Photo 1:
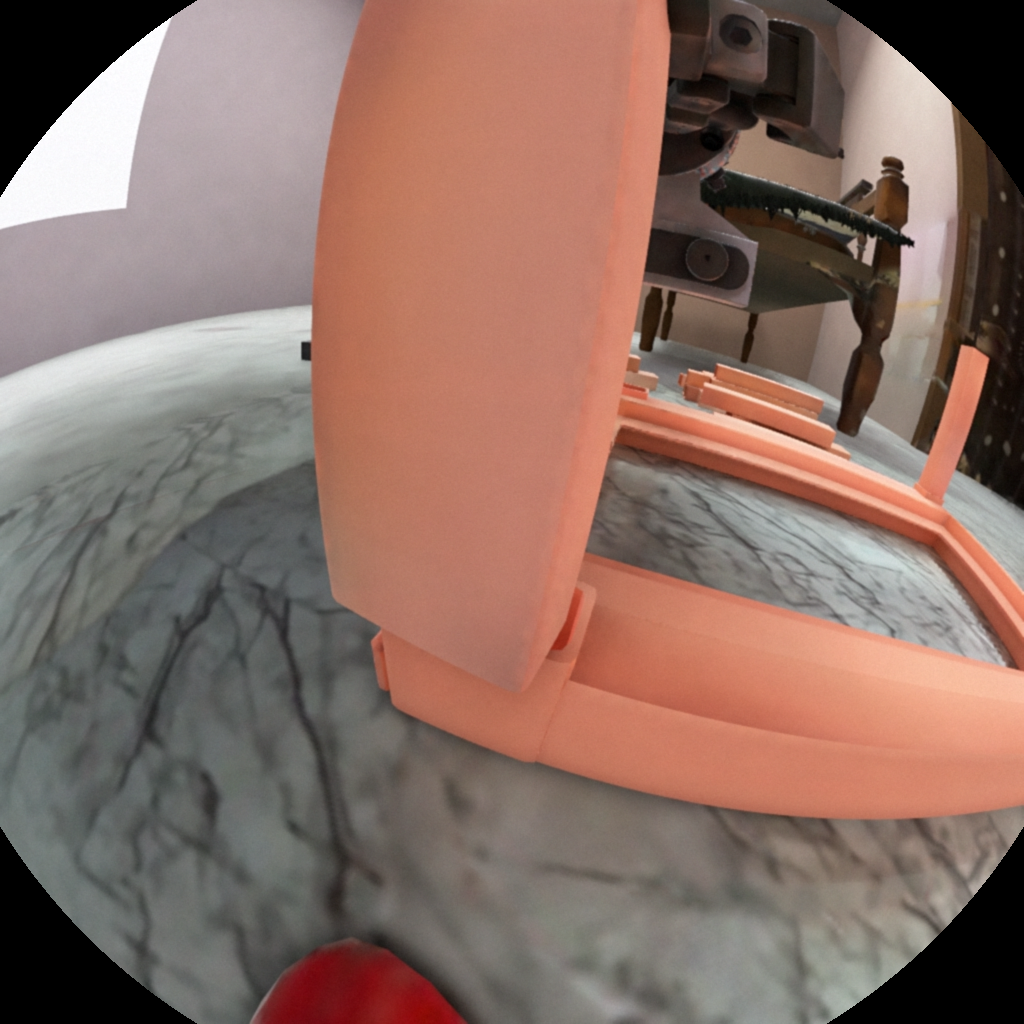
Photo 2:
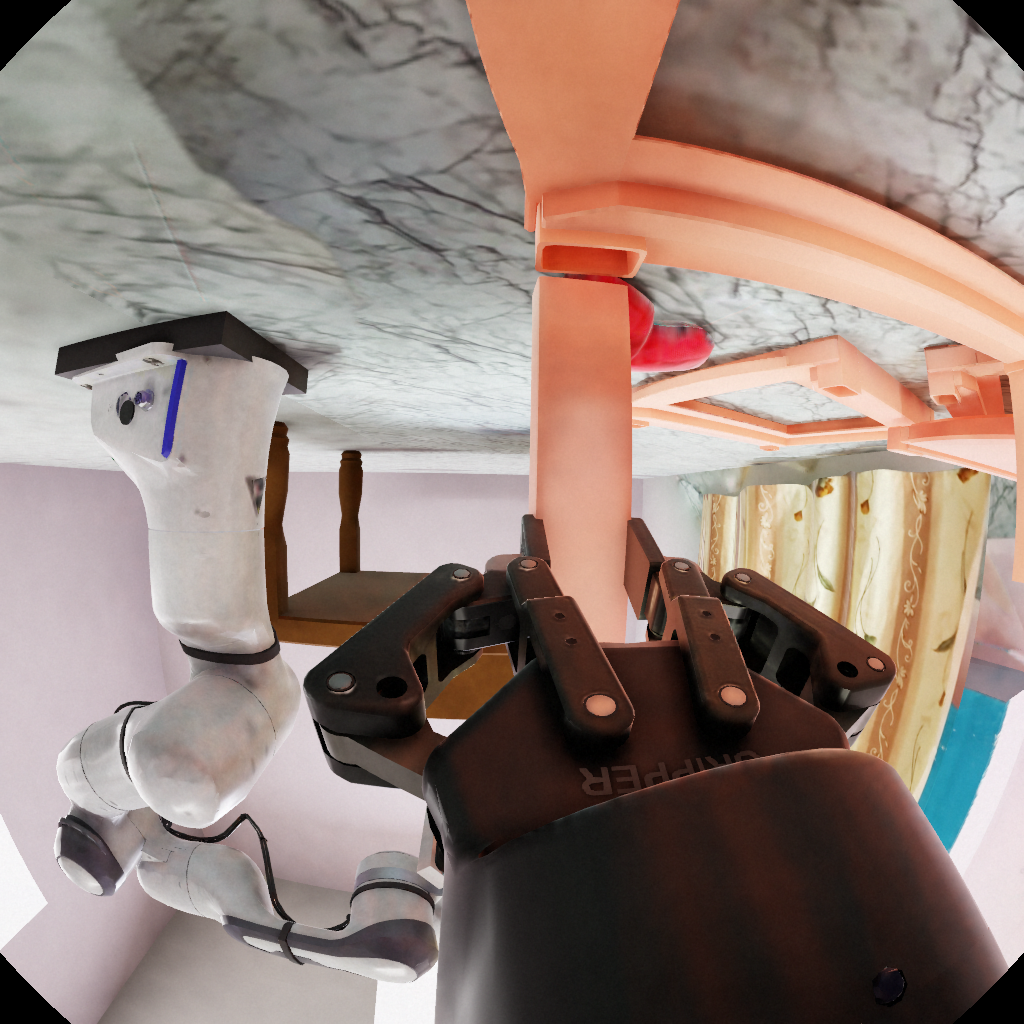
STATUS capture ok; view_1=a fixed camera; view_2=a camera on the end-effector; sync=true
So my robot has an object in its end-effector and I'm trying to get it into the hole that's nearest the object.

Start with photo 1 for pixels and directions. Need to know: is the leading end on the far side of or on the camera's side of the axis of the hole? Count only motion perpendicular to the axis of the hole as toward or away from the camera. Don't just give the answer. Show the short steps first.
Photo 1: leading end at [448, 608], hole at [490, 591]
Photo 2: leading end at [579, 290], hole at [589, 260]
Let g be the gap along the axis, d the offset away from photo 1's camera, and s the offset to the right in photo 1
s ≈ -7.4 mm
In photo 1 it looks -3.6 mm out along the axis: 0.76 g + 0.65 d + 0.04 s = -3.6
In photo 2 it looks 12.8 mm out along the axis: 0.87 g - 0.48 d - 0.1 s = 12.8
Solving: g = 6.7 mm, d = -12.9 mm
Answer: Camera's side

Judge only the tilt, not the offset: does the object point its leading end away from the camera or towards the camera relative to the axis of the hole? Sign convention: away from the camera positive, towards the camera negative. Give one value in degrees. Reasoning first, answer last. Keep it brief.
If it were straight, the object would be seen about 46° from end-on
It's seen about 47° from end-on
Its back end leans 47 - 46 = 1° away from the camera, so its leading end points towards the camera
Answer: -1

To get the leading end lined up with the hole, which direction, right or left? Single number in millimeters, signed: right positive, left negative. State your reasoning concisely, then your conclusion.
Leading end at [448, 608], hole at [490, 591]
Gap along the axis ≈ 6.7 mm
Pushed straight in, it lands at [447, 635]
Its miss has a component of 39.6 px left
Scale that way ≈ 5.34 px/mm
Offset = 39.6 / 5.34 = 7.4 mm
Answer: 7.4

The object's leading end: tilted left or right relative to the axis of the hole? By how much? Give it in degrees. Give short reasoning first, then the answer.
Leading end at [448, 608]
50 mm back along its center line: [474, 274]
If it were straight, that would be at [471, 273]
The difference has a component of 2.0 px right
At about 8.63 px/mm, that's 2.0 / 8.63 = 0.2 mm
Its back end leans asin(0.2 / 50) = 0° that way
Answer: 0°

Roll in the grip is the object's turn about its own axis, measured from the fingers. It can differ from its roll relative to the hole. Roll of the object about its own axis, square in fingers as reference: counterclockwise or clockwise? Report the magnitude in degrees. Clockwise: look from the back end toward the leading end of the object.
3° clockwise

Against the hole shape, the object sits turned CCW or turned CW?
CW

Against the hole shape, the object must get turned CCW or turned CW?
CCW
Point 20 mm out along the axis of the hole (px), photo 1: [500, 504]
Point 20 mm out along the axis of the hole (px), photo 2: [590, 306]
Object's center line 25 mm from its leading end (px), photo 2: [580, 347]
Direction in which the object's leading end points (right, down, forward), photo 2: [0.02, -1.00, -0.01]
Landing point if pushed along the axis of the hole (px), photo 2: [578, 276]
